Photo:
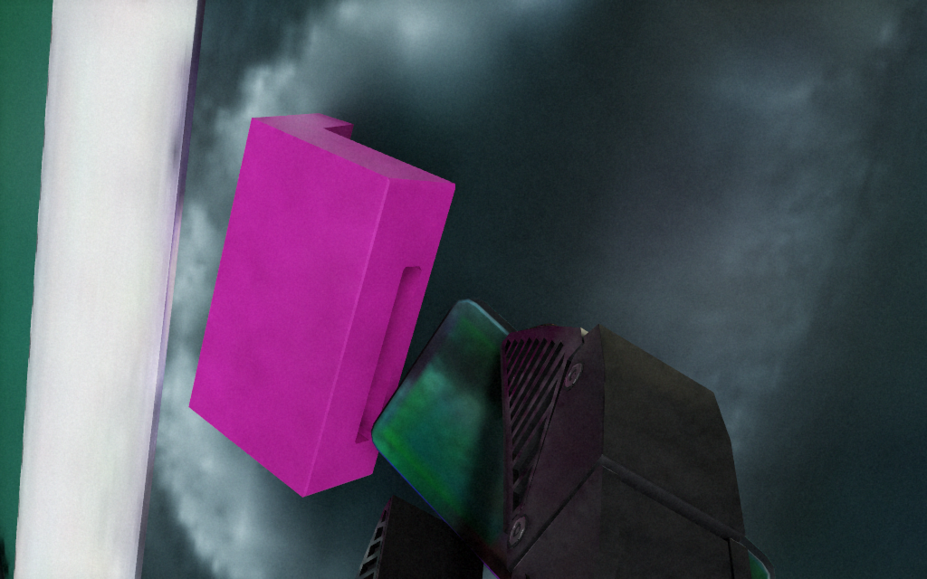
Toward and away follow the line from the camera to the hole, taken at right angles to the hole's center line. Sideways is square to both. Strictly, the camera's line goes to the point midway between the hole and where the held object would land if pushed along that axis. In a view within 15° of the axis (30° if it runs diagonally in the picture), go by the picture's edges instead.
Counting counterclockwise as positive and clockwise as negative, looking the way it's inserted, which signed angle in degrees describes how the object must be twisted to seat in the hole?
3.2°

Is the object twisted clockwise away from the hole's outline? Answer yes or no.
Yes

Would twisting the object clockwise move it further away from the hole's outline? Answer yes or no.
Yes

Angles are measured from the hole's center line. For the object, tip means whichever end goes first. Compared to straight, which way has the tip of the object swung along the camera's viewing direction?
Toward the camera

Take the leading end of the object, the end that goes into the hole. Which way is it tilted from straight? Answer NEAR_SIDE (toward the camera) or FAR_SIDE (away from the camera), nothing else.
NEAR_SIDE

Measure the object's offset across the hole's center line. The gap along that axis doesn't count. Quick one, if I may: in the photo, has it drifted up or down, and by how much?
Up, 2.0 mm

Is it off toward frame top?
Yes

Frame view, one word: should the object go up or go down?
down

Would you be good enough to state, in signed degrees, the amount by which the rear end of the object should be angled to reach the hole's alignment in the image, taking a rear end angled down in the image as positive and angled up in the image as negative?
-12.8°
